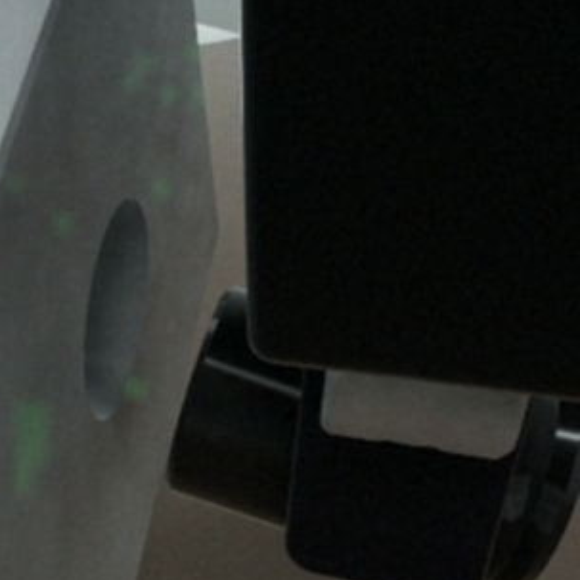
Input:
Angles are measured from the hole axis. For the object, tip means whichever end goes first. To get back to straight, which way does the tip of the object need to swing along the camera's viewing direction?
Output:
Away from the camera
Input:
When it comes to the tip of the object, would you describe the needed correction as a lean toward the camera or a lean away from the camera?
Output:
Away
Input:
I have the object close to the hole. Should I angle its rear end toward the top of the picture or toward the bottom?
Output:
Top
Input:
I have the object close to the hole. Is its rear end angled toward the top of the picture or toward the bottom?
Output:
Bottom
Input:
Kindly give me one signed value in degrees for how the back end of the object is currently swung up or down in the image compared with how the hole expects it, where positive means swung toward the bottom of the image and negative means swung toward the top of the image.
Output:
+8°
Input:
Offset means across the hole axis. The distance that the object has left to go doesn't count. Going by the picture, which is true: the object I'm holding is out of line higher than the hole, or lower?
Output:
lower
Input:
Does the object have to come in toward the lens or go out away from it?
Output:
in
